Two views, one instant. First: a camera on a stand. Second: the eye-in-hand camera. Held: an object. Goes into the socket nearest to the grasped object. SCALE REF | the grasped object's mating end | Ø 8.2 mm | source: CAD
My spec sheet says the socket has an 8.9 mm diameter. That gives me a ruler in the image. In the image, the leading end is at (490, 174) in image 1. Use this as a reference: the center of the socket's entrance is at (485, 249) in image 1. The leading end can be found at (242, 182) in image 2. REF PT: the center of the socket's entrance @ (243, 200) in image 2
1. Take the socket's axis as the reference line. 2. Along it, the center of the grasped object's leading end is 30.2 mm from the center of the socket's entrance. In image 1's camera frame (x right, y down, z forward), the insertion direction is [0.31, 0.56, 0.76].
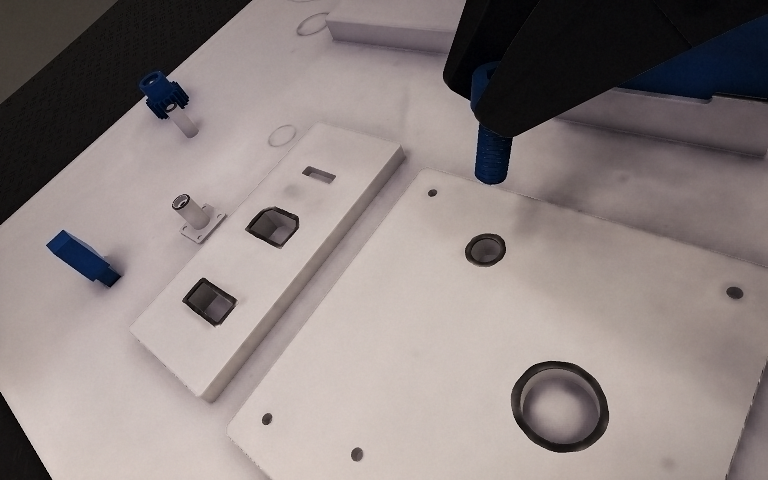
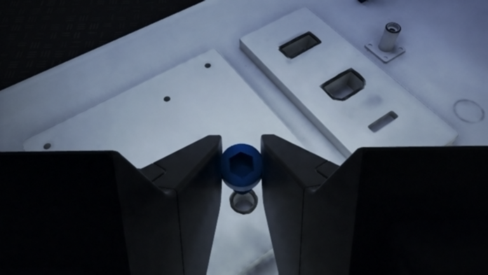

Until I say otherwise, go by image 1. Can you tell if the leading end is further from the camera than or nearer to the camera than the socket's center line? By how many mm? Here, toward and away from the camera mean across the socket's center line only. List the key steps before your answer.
Image 1: leading end at (490, 174), socket at (485, 249)
Image 2: leading end at (242, 182), socket at (243, 200)
Let g be the gap along the axis, d the offset away from image 1's camera, and s the offset to the right in image 1
s ≈ 6.0 mm
In image 1 it looks 18.4 mm out along the axis: 0.57 g + 0.82 d - 0.03 s = 18.4
In image 2 it looks -0.3 mm across the axis (right is positive): 0.95 d - 0.32 s = -0.3
Solving: g = 30.1 mm, d = 1.7 mm
So: further, 1.7 mm
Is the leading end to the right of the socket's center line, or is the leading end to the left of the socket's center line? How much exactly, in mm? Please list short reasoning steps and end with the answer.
Leading end at (490, 174), socket at (485, 249)
Gap along the axis ≈ 30.2 mm
Pushed straight in, it lands at (504, 240)
Its miss has a component of 20.1 px to the right
Scale that way ≈ 3.33 px/mm
Offset = 20.1 / 3.33 = 6.0 mm
So: right, 6.0 mm
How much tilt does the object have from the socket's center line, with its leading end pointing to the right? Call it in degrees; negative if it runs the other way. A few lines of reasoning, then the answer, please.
Leading end at (490, 174)
10 mm back along its center line: (494, 143)
If it were straight, that would be at (484, 147)
The difference has a component of 10.4 px to the right
At about 4.29 px/mm, that's 10.4 / 4.29 = 2.4 mm
Its tail end leans asin(2.4 / 10) = 14° that way, so its leading end points to the left
So: -14
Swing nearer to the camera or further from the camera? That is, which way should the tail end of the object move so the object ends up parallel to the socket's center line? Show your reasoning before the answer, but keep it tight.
Leading end at (490, 174)
10 mm back along its center line: (494, 143)
If it were straight, that would be at (484, 147)
The difference has a component of 2.5 px further from the camera
At about 2.88 px/mm, that's 2.5 / 2.88 = 0.9 mm
Its tail end leans asin(0.9 / 10) = 5° that way, so its leading end points nearer to the camera
So: nearer
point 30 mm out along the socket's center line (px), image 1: (468, 186)
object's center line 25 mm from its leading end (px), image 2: (241, 166)
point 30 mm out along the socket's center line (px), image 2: (242, 167)
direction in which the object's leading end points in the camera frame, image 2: [0.00, 0.30, 0.95]
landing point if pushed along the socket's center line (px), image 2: (243, 214)
